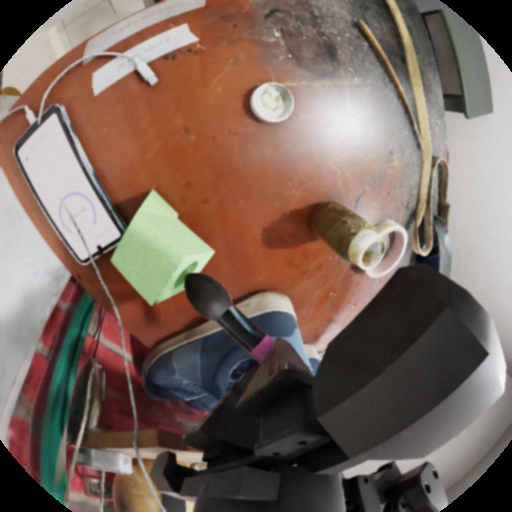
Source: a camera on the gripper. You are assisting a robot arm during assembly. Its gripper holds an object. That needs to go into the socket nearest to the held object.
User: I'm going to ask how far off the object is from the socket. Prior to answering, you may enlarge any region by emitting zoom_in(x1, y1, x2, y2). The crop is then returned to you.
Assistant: zoom_in(140, 200, 320, 380)
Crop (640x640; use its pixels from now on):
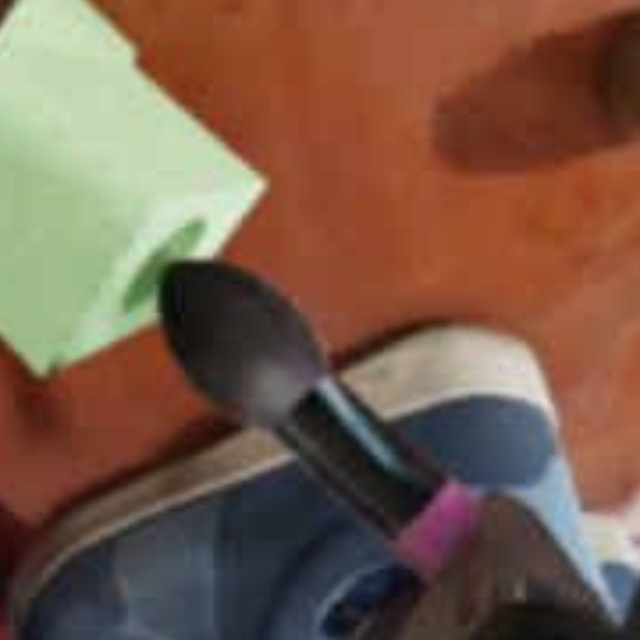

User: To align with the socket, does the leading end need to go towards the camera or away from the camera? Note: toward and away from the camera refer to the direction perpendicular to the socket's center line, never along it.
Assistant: away

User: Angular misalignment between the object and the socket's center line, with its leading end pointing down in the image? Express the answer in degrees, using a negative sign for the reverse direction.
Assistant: -4

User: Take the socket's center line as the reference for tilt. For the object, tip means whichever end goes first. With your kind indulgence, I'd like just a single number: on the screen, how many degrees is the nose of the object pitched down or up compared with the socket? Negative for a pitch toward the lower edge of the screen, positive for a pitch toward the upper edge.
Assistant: +4°

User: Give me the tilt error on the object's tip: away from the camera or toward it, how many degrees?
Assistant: Away from the camera, 9°
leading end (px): (169, 269)
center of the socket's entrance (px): (163, 265)
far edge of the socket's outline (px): (174, 275)
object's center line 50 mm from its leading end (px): (342, 441)
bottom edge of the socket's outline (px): (122, 312)
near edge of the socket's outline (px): (151, 254)
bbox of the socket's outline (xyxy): [120, 218, 206, 312]
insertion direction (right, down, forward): [-0.77, -0.64, 0.06]
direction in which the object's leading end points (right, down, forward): [-0.74, -0.64, 0.21]
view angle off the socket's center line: 76 degrees
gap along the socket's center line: 3.9 mm
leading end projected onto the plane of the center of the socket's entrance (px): (156, 256)
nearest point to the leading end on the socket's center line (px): (176, 277)
